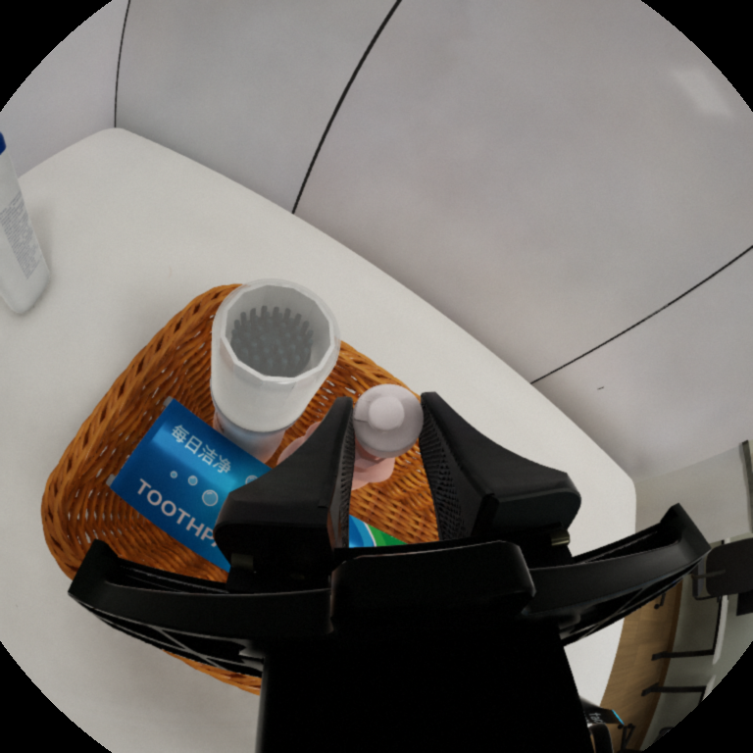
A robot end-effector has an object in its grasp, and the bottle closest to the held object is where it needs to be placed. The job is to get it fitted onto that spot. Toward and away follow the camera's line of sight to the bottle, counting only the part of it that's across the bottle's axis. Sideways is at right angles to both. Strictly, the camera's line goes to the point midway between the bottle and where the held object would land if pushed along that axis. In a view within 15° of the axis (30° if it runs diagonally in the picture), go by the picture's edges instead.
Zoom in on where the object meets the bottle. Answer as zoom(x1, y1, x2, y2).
zoom(320, 380, 440, 500)
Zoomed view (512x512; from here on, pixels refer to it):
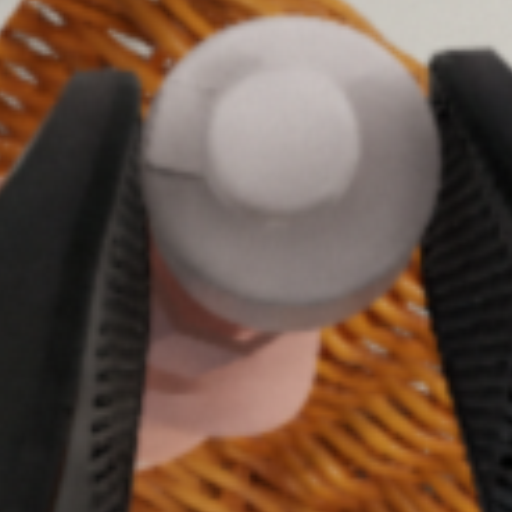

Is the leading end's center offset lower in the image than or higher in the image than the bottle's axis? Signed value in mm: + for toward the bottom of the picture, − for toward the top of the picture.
-2.0

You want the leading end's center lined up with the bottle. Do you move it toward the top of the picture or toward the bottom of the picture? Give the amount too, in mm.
down, 2.0 mm

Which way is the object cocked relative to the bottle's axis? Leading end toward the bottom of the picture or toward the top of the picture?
down

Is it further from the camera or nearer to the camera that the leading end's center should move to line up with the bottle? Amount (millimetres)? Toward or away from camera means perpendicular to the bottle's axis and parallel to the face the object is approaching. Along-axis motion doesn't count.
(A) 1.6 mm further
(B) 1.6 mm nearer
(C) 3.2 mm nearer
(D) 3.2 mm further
B

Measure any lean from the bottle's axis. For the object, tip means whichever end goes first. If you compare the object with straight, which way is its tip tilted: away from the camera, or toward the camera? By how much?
Away from the camera, 24 degrees

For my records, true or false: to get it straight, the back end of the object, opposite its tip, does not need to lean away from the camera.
False

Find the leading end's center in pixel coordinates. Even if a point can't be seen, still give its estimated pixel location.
[286, 200]

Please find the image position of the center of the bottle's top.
[231, 256]

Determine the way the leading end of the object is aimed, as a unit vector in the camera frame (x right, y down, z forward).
[0.01, 0.42, 0.91]

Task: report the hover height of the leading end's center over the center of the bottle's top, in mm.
11.4 mm

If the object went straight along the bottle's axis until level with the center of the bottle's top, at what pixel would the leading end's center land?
[233, 231]

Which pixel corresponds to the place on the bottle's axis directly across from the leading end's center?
[285, 226]
